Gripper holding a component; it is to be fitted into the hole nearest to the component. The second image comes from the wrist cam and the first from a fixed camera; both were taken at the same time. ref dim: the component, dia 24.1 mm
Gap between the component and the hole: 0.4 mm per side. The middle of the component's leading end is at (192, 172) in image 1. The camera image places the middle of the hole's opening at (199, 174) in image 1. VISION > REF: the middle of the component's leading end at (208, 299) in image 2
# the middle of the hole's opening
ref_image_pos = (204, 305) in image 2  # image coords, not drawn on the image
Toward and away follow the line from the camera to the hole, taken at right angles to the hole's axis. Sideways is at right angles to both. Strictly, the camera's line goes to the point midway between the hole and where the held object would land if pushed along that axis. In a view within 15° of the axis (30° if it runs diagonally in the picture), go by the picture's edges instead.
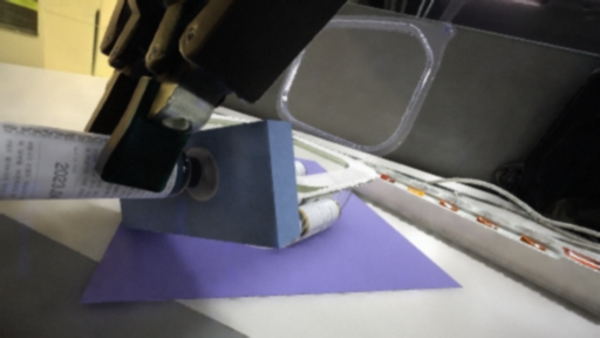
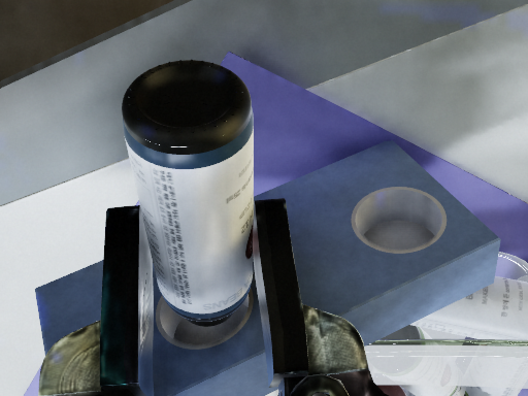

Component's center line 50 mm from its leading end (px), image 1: (54, 163)
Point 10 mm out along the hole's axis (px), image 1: (181, 176)
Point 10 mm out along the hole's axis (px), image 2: (195, 282)
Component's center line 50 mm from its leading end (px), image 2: (194, 172)
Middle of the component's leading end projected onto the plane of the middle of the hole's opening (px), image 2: (210, 306)
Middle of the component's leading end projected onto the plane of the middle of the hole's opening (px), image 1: (197, 171)
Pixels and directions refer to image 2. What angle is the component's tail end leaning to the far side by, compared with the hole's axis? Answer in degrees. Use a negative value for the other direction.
-10
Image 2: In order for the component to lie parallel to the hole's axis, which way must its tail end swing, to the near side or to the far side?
Far side
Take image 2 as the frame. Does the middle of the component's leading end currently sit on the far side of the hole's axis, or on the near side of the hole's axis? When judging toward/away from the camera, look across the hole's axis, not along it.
Near side
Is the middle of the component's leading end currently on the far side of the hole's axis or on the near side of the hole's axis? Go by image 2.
Near side
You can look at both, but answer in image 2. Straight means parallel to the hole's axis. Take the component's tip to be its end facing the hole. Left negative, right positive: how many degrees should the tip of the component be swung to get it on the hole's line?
8°
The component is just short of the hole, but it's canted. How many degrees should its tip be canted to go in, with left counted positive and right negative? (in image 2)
-8°
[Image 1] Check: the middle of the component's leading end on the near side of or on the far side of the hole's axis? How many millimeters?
Far side, 1.4 mm
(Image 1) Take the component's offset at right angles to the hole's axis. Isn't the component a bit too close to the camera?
No
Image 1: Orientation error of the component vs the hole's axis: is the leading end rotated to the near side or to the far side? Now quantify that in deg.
Near side, 7°
